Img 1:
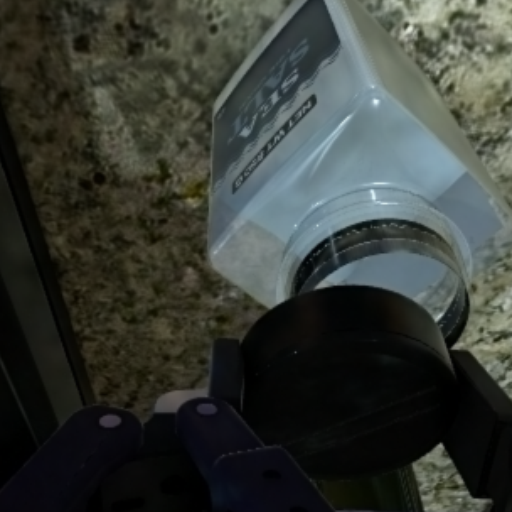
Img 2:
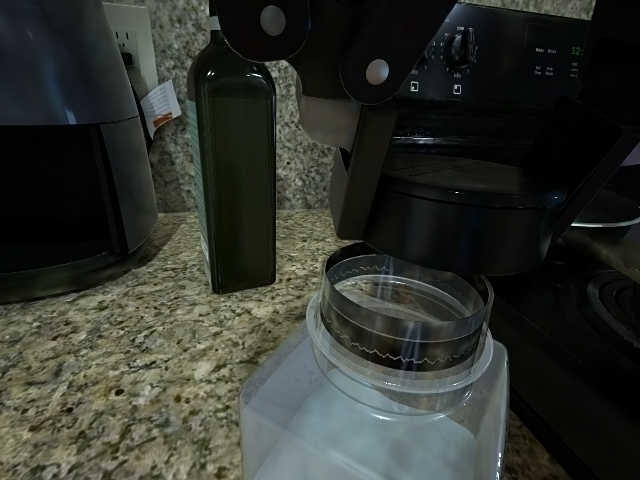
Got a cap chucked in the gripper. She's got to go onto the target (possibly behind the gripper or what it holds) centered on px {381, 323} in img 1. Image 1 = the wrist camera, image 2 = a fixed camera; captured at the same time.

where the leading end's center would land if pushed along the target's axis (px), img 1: (333, 340)
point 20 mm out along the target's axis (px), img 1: (395, 375)
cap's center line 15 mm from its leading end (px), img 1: (344, 407)
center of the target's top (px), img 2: (403, 272)

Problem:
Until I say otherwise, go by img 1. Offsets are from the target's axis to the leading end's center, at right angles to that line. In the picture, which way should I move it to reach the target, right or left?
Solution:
right
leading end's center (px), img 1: (337, 364)
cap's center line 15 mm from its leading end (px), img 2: (450, 183)

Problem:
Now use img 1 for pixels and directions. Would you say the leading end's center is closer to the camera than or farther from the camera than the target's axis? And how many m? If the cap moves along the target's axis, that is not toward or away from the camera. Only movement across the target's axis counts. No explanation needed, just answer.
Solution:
farther, 0.002 m

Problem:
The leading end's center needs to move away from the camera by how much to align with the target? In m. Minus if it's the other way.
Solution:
-0.002
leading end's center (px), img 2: (439, 232)
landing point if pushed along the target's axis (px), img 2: (433, 261)
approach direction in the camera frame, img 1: [0.02, -0.71, 0.71]

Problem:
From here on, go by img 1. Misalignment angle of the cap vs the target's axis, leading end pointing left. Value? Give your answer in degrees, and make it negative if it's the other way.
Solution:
-1.1
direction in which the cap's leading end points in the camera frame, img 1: [0.03, -0.72, 0.69]
